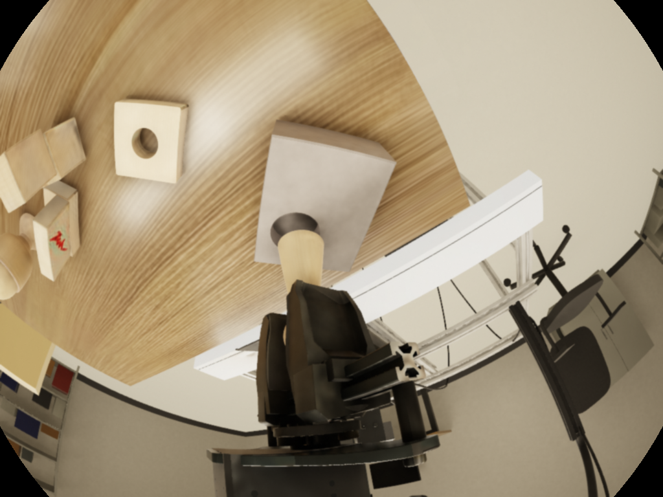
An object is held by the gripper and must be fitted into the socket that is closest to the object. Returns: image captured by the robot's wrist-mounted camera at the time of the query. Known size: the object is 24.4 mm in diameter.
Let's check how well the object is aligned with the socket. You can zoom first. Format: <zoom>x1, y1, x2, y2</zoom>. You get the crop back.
<zoom>250, 190, 360, 300</zoom>
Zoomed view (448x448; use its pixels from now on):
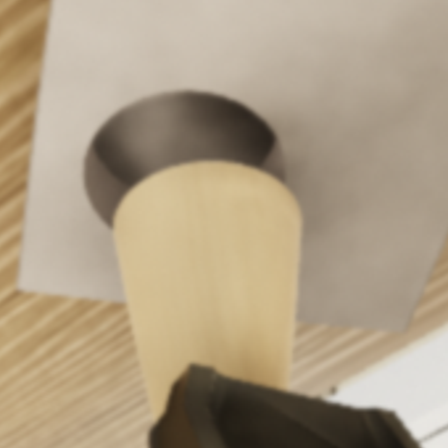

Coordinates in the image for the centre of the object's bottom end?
(207, 226)

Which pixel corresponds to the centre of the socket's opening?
(184, 176)

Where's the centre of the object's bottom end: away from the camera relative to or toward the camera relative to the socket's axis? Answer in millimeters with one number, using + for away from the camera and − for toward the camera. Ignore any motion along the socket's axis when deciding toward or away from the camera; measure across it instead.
+5

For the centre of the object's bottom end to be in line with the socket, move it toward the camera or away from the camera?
toward

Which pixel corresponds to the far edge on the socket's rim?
(188, 252)

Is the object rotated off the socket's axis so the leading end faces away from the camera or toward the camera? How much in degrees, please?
toward, 9 degrees

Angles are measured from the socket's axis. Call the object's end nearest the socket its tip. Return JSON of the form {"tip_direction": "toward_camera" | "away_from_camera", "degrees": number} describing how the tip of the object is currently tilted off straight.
{"tip_direction": "toward_camera", "degrees": 9}

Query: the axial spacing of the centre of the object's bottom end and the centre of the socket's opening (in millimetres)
5 mm

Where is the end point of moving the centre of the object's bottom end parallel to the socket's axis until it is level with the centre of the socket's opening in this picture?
(206, 203)

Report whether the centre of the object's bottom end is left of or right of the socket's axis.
right

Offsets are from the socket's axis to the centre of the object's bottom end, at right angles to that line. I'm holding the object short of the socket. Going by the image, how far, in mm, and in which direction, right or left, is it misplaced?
3 mm, right

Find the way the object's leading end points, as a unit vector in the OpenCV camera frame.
[-0.12, -0.76, 0.64]

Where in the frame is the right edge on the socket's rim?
(285, 172)

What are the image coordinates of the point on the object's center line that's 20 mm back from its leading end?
(216, 354)
